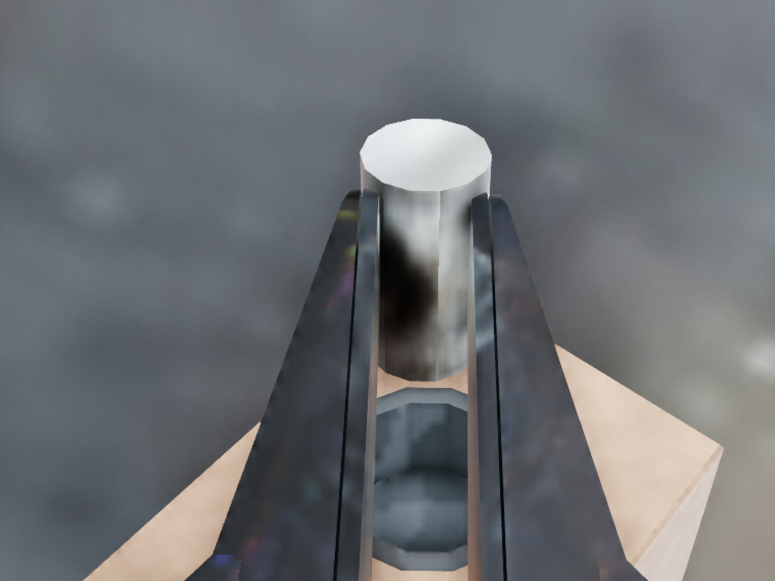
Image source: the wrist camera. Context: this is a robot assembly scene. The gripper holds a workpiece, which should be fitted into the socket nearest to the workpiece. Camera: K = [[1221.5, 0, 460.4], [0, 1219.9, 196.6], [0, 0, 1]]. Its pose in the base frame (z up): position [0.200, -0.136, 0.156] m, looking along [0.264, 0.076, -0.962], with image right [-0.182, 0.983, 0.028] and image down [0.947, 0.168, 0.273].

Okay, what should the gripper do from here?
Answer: Swing the workpiece's tail end 9° toward the viewer, pivoting on its leading end. Move the workpiece 2.6 mm toward the viewer. Then guide it straight in.

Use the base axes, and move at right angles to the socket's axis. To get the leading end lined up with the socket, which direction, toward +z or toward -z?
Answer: +z

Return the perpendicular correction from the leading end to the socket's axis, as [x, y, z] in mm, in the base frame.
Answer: [1.1, 0.7, 2.3]

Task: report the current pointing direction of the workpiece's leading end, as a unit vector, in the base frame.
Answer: [0.93, 0.15, -0.34]

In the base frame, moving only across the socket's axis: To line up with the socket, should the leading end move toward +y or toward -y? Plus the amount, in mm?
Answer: 0.7 mm +y

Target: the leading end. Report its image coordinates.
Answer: (423, 341)

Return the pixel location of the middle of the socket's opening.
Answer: (428, 473)

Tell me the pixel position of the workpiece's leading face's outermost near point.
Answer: (422, 382)

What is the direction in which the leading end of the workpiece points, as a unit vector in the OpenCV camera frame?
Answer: [-0.03, 0.81, 0.59]

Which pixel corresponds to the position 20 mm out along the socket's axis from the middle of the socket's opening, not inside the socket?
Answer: (430, 322)

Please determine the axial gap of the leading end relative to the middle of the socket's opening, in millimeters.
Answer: 14.6

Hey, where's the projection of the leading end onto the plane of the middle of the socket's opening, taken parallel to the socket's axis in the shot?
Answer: (422, 448)

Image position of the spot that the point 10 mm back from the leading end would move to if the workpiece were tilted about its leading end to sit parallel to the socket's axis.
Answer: (424, 254)
